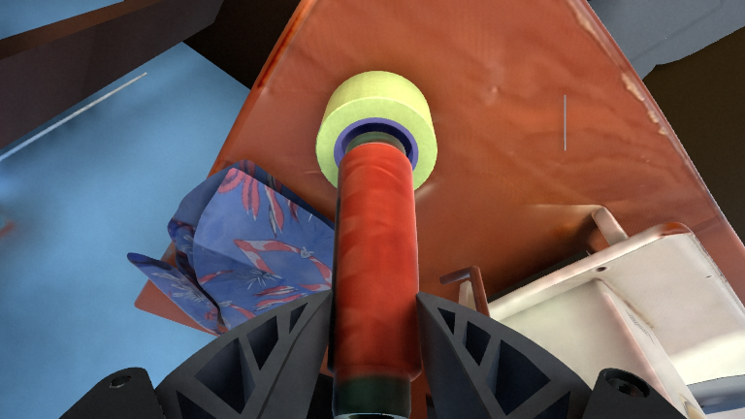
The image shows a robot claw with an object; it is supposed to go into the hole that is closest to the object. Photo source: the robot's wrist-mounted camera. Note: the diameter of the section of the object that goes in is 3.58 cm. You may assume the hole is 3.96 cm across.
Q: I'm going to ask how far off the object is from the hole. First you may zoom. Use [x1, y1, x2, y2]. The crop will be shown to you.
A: [150, 39, 530, 419]
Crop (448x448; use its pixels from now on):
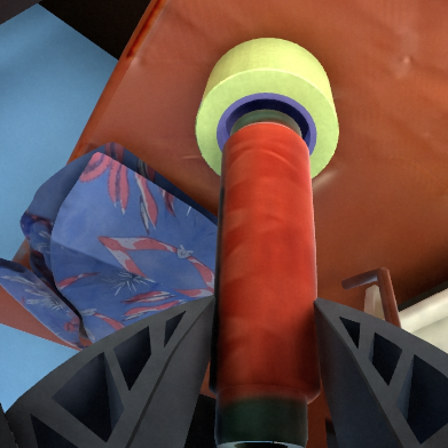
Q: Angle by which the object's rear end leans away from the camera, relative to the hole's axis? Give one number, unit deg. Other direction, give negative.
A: 7
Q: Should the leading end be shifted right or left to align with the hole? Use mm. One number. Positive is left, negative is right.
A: -0.3
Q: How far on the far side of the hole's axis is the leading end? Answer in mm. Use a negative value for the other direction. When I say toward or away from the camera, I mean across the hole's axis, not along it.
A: -2.2
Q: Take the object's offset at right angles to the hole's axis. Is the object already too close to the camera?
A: Yes
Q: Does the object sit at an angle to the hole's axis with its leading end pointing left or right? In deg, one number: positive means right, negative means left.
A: -1
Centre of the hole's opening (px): (266, 138)
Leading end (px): (265, 138)
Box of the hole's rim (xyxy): [222, 99, 310, 172]
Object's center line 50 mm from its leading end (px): (263, 230)
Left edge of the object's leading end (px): (229, 137)
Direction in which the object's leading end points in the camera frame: [0.02, -0.76, 0.65]
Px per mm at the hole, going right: 2.2
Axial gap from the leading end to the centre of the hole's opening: 4.0 mm
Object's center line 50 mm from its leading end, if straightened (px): (261, 218)
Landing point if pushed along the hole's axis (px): (266, 134)
